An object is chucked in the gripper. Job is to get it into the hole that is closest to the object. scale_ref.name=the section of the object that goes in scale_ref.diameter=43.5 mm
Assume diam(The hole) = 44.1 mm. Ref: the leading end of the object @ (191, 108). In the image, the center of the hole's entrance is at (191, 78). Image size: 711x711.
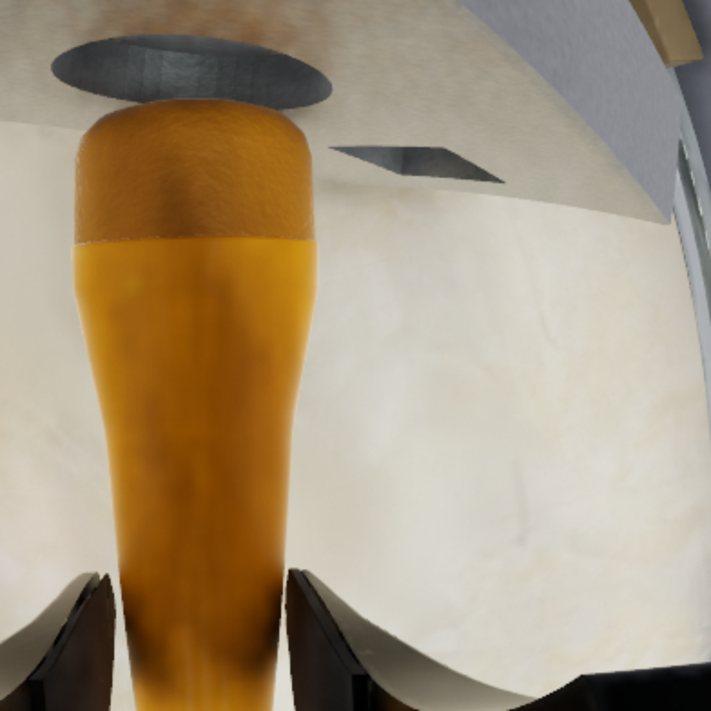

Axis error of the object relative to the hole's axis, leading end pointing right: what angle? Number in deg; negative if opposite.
-6.3
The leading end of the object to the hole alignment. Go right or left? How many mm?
0.5 mm left
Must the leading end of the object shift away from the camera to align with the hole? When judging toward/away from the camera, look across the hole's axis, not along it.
no
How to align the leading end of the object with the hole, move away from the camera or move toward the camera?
toward
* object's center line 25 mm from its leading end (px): (194, 235)
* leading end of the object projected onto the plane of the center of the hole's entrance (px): (192, 103)
